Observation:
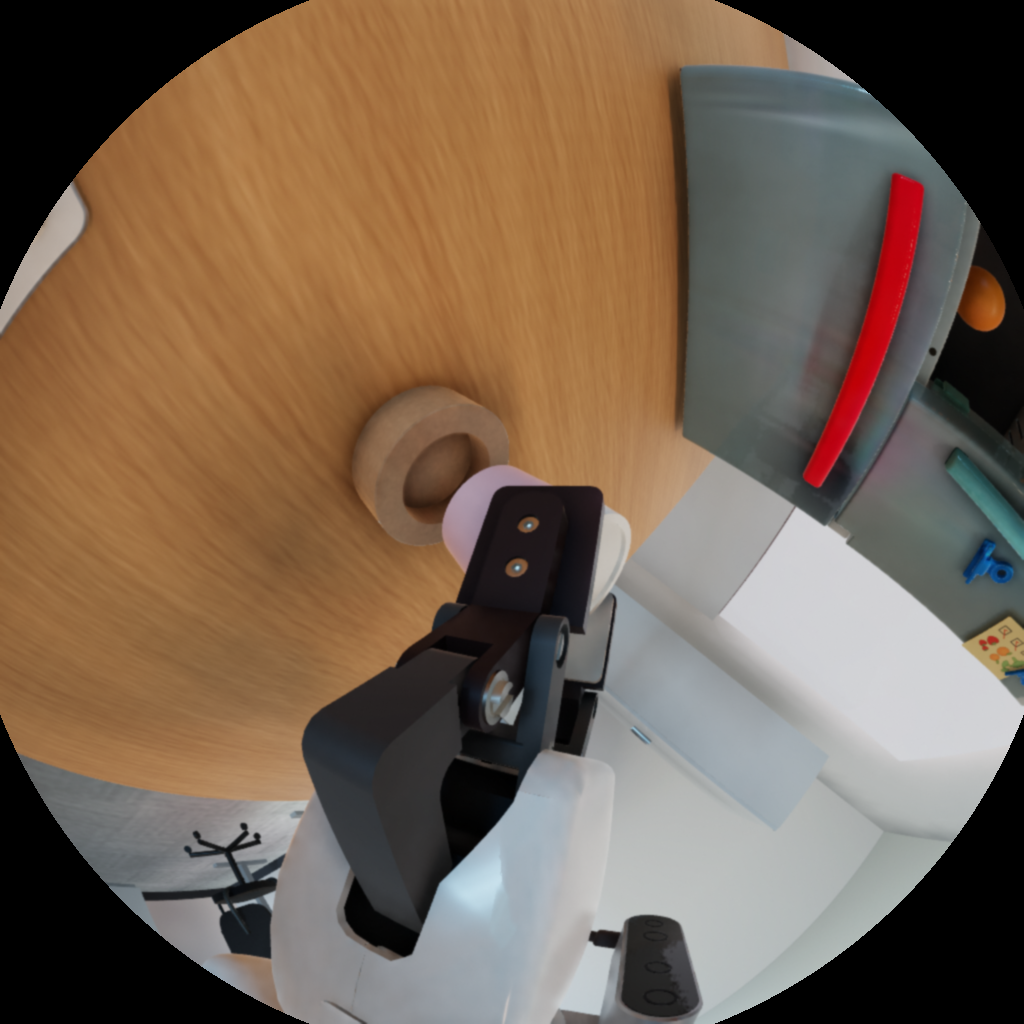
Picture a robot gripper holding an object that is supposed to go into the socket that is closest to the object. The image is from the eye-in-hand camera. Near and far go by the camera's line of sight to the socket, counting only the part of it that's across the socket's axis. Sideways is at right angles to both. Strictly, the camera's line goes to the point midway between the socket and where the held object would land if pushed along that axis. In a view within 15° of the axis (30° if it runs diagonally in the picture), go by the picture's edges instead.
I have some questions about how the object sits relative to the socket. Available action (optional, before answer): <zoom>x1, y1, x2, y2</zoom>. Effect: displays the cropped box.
<zoom>350, 350, 570, 570</zoom>
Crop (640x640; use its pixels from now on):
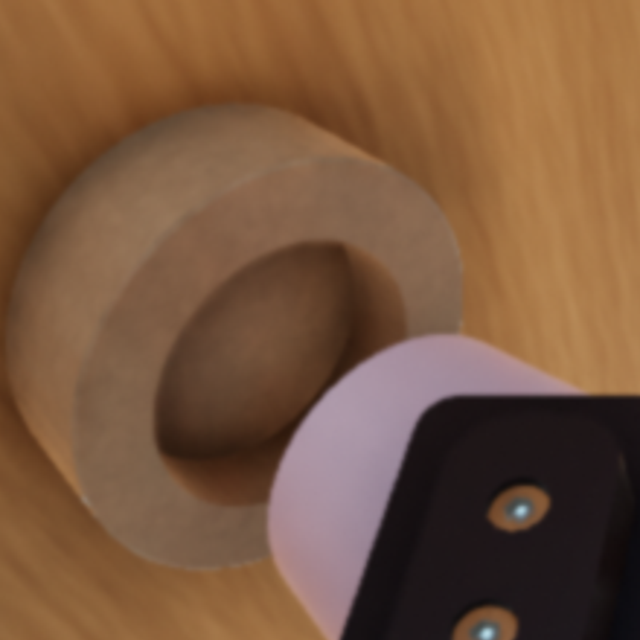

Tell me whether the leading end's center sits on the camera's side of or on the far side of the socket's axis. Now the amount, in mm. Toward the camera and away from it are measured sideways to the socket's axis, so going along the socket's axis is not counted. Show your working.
Leading end at [405, 479], socket at [287, 379]
Gap along the axis ≈ 32.4 mm
Pushed straight in, it lands at [280, 371]
Its miss has a component of 10.7 px towards the camera
Scale that way ≈ 4.38 px/mm
Offset = 10.7 / 4.38 = 2.4 mm
Answer: Camera's side, 2.4 mm

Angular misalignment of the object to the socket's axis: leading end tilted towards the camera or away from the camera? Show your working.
If it were straight, the object would be seen about 54° from end-on
It's seen about 48° from end-on
Its tail end leans 54 - 48 = 6° towards the camera, so its leading end points away from the camera
Answer: Away

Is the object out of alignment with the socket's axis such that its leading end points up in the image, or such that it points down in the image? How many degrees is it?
0 degrees

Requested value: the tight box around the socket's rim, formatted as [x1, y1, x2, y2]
[153, 240, 406, 506]

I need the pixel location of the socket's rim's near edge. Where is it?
[199, 304]

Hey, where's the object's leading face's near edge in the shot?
[316, 402]

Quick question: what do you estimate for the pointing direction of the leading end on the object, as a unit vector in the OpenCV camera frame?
[-0.61, -0.48, 0.63]

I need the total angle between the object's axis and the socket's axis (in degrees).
6 degrees
